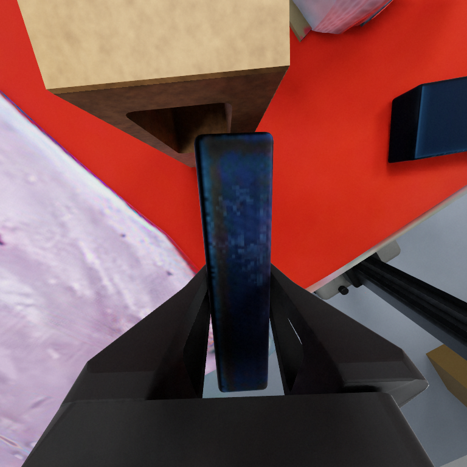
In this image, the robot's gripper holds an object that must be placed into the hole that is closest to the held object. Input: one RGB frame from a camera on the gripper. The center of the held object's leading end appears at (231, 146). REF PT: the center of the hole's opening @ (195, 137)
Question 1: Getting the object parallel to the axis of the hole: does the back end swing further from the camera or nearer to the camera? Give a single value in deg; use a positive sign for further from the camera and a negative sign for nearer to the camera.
-2
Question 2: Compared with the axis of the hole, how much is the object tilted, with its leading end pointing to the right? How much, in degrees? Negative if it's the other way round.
3
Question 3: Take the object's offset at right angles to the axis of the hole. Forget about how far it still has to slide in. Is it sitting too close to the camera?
No
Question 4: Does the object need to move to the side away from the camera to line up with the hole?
No
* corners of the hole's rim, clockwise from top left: (120, 112), (232, 101), (229, 148), (179, 153)
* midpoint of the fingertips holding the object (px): (237, 268)
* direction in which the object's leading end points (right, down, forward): [-0.04, -0.95, -0.30]
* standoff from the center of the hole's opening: 0.4 cm
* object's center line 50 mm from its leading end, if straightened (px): (239, 227)
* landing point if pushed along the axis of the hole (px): (230, 138)
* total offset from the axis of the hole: 2.1 cm
